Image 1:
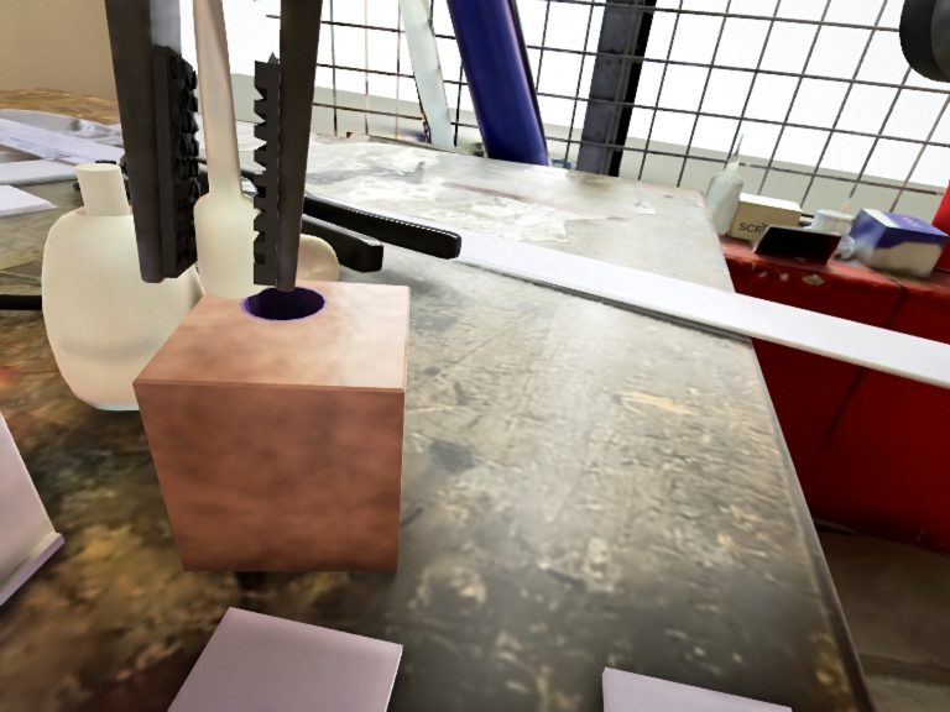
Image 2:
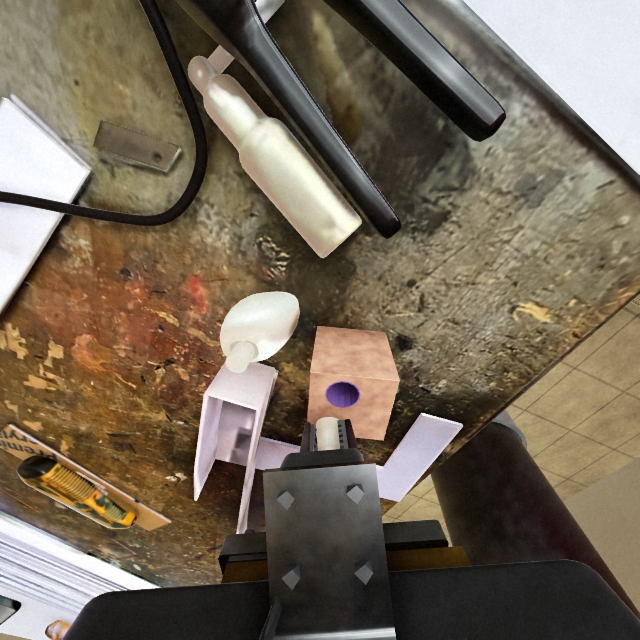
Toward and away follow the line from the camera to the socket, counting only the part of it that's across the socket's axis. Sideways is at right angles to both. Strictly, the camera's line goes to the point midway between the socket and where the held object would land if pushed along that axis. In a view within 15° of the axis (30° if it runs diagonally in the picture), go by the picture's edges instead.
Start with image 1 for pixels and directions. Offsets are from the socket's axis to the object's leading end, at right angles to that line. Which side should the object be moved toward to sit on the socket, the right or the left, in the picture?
right

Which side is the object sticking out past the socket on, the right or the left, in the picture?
left

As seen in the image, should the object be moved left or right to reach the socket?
Right

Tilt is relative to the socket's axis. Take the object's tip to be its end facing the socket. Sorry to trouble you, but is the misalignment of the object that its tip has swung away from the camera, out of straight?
Yes

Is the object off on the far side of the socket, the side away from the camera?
No

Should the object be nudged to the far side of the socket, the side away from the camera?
Yes

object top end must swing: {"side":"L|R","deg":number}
{"side":"L","deg":2}

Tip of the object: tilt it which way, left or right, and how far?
2° to the right
